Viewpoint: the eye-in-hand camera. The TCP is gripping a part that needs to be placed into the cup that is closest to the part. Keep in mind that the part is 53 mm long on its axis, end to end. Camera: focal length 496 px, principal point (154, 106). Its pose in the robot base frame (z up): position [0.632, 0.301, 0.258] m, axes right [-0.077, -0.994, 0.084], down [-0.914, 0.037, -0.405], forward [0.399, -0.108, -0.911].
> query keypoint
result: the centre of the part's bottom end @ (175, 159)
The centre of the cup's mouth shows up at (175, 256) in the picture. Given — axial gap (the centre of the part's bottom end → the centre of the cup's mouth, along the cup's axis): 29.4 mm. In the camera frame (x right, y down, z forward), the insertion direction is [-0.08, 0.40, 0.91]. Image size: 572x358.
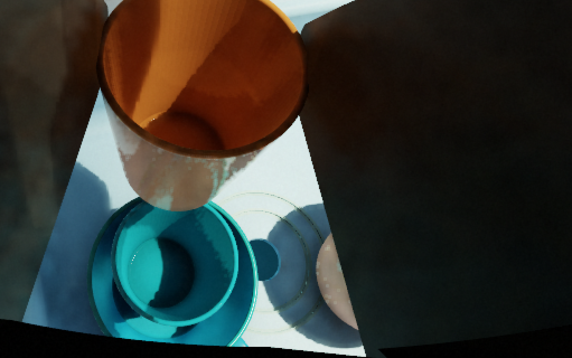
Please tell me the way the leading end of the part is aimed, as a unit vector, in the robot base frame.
[-0.07, -0.01, -1.00]
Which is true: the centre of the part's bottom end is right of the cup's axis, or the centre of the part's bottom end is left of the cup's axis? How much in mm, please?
Left, 3.2 mm
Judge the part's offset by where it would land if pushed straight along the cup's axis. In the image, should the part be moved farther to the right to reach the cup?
Yes
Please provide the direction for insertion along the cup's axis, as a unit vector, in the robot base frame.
[0.00, 0.00, -1.00]
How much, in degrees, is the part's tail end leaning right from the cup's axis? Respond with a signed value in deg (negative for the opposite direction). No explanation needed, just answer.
-1
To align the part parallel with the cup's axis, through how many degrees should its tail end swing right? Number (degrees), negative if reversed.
1
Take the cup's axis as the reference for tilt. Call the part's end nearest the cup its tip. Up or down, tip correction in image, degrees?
Up 4°
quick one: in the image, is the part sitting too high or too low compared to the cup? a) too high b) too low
a
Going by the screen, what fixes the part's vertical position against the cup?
Bring it lower
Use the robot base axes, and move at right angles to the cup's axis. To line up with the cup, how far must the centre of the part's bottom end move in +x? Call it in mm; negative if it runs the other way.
-22.8
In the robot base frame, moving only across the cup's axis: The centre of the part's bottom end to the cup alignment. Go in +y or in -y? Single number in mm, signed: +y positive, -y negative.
-1.4
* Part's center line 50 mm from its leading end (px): (202, 63)
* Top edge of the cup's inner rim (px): (174, 197)
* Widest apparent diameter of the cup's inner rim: 124 px
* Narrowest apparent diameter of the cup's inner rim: 118 px
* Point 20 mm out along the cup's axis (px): (184, 247)
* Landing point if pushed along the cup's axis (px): (164, 186)
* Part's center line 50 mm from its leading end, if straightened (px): (207, 79)
